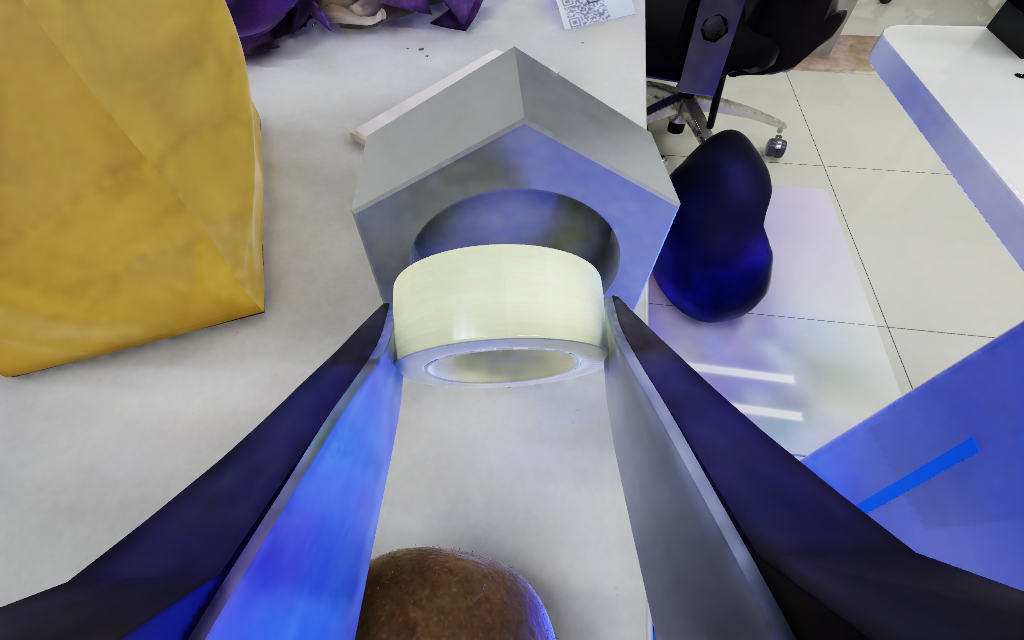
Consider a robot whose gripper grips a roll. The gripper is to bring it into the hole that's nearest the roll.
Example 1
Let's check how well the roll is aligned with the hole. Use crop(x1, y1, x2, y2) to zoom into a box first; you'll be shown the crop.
crop(230, 0, 730, 500)
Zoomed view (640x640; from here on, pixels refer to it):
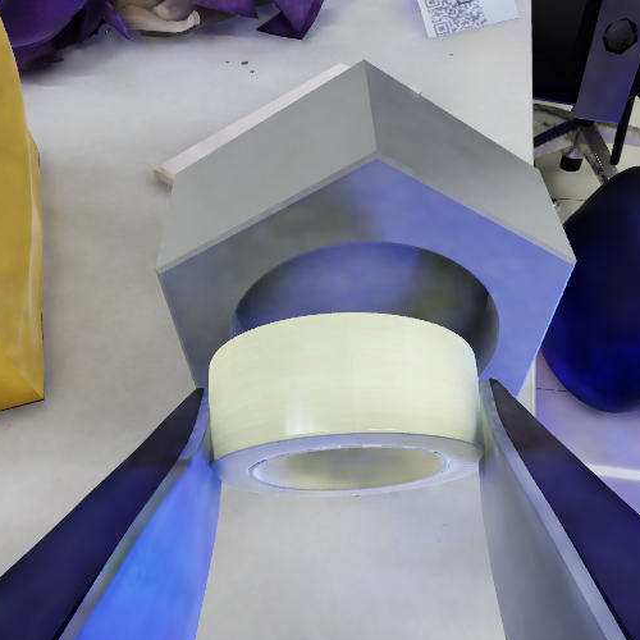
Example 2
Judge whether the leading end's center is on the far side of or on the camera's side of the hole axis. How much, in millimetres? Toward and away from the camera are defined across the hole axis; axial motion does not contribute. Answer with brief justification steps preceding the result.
Leading end at x=344, y=373, hole at x=366, y=348
Gap along the axis ≈ 9.3 mm
Pushed straight in, it lands at x=341, y=333
Its miss has a component of 16.7 px towards the camera
Scale that way ≈ 3.56 px/mm
Offset = 16.7 / 3.56 = 4.7 mm
Final answer: 4.7 mm to the camera's side
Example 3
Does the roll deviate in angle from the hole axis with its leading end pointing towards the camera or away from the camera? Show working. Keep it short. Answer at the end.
Leading end at x=344, y=373
10 mm back along its center line: x=347, y=427
If it were straight, that would be at x=347, y=420
The difference has a component of 9.3 px away from the camera
At about 3.3 px/mm, that's 9.3 / 3.3 = 2.8 mm
Its rear end leans asin(2.8 / 10) = 16° that way, so its leading end points towards the camera
Final answer: towards
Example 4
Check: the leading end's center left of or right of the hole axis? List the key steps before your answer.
Leading end at x=344, y=373, hole at x=366, y=348
Gap along the axis ≈ 9.3 mm
Pushed straight in, it lands at x=341, y=333
Its miss has a component of 23.4 px left
Scale that way ≈ 5.32 px/mm
Offset = 23.4 / 5.32 = 4.4 mm
Final answer: left
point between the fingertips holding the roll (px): x=344, y=404
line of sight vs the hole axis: 49°
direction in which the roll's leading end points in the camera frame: [-0.06, -0.95, 0.32]
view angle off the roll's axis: 68°
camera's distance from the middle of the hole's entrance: 11.1 cm
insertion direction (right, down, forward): [-0.06, -0.82, 0.57]
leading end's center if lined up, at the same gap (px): x=370, y=387
